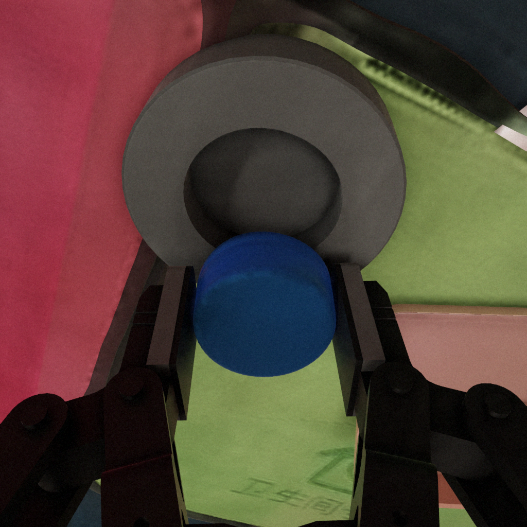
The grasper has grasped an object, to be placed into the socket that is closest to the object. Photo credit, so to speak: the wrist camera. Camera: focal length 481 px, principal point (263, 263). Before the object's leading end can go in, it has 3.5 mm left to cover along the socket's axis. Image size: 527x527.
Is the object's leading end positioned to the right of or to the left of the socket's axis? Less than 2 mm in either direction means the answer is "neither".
Right
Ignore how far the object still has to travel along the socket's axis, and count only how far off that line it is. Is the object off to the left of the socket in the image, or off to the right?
It's off to the right.
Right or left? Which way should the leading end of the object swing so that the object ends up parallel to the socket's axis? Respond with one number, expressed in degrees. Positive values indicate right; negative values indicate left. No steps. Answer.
3.0
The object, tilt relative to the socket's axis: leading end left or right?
Left
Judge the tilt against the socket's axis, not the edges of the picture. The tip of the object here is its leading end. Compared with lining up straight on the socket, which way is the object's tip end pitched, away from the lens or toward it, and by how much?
Away from the lens, 7.8°
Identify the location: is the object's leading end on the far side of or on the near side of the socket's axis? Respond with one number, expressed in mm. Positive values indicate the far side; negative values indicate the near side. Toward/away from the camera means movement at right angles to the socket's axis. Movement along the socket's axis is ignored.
28.5
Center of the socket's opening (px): (262, 202)
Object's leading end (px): (264, 287)
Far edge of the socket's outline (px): (257, 262)
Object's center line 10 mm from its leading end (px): (264, 308)
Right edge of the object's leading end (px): (329, 291)
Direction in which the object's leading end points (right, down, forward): [0.00, -0.55, 0.83]
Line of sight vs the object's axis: 36.3°
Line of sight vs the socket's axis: 33.9°
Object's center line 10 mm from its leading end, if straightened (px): (262, 311)
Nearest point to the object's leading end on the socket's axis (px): (261, 209)
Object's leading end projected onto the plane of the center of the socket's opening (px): (264, 279)
